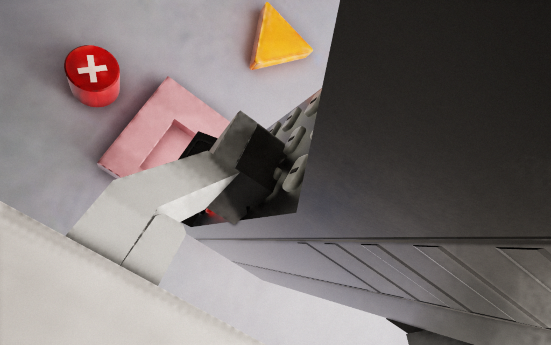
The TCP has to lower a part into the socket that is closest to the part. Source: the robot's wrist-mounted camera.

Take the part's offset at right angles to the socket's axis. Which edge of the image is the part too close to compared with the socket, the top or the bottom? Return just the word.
bottom
